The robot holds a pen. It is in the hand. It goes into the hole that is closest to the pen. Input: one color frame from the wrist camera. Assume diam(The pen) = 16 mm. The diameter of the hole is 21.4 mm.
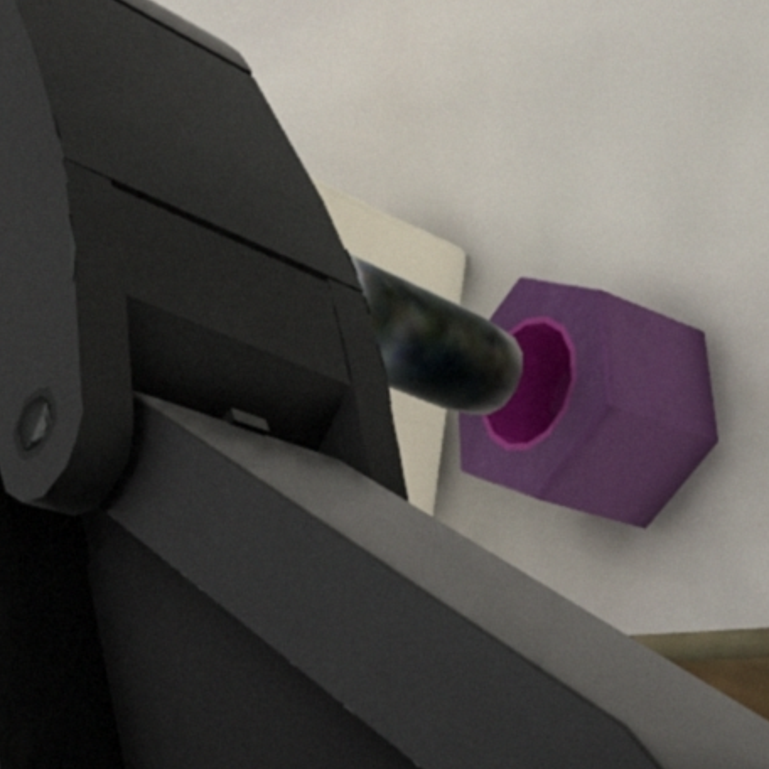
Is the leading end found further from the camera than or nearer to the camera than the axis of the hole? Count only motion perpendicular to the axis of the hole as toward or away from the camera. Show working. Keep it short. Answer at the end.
Leading end at (492, 374), hole at (526, 382)
Gap along the axis ≈ 12.0 mm
Pushed straight in, it lands at (546, 392)
Its miss has a component of 21.3 px nearer to the camera
Scale that way ≈ 3.88 px/mm
Offset = 21.3 / 3.88 = 5.5 mm
Answer: nearer

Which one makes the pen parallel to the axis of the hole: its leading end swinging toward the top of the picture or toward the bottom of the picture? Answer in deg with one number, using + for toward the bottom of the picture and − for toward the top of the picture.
-3

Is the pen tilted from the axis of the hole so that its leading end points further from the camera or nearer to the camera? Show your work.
Leading end at (492, 374)
20 mm back along its center line: (407, 337)
If it were straight, that would be at (396, 342)
The difference has a component of 8.6 px nearer to the camera
At about 3.74 px/mm, that's 8.6 / 3.74 = 2.3 mm
Its tail end leans asin(2.3 / 20) = 7° that way, so its leading end points further from the camera
Answer: further
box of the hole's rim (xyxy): [485, 322, 571, 443]
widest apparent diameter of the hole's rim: 126 px
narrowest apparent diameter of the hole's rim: 80 px
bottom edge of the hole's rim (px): (506, 442)
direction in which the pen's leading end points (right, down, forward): [0.67, 0.30, 0.68]
